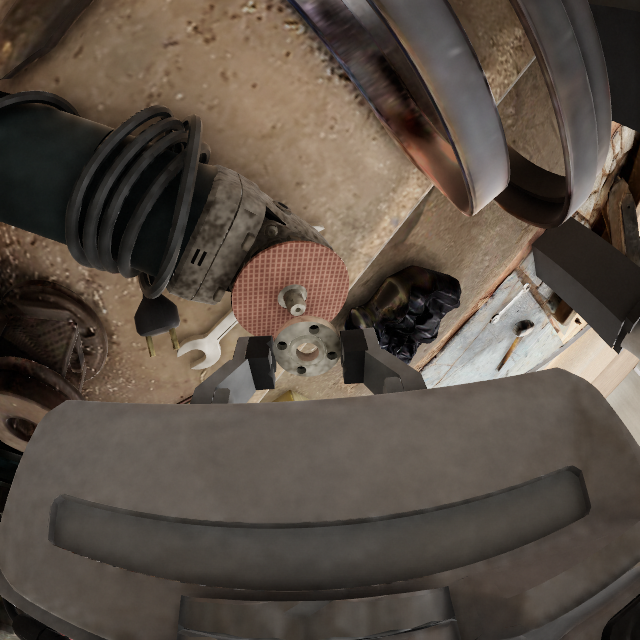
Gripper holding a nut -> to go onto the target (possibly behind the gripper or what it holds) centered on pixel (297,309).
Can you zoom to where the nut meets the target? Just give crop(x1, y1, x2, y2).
crop(270, 300, 380, 410)
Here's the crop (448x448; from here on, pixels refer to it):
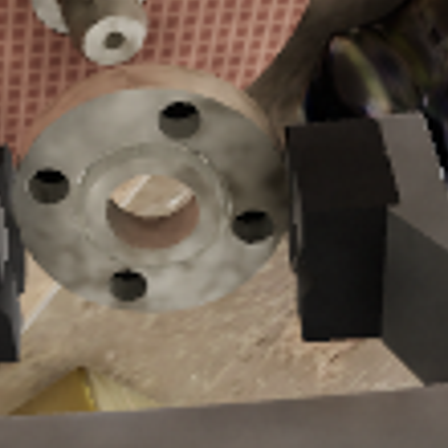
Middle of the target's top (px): (114, 40)
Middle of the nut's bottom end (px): (151, 180)
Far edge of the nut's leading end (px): (186, 281)
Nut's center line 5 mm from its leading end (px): (152, 207)
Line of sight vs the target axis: 42.1 deg
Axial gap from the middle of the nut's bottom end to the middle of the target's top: 21.7 mm
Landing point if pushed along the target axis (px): (102, 56)
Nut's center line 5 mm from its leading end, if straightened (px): (164, 213)
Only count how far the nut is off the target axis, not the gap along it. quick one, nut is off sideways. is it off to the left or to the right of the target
to the left
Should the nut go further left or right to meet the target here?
right
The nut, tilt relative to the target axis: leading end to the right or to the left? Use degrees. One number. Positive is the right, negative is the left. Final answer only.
11.7
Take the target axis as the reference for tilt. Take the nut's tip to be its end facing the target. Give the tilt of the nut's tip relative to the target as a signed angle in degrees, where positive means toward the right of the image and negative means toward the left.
+11.7°
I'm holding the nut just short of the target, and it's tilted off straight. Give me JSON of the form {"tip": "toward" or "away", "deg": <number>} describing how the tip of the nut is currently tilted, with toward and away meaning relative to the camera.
{"tip": "away", "deg": 15.2}
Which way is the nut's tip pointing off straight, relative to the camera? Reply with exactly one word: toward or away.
away
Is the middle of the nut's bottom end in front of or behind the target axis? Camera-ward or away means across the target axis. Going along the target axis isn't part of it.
Behind
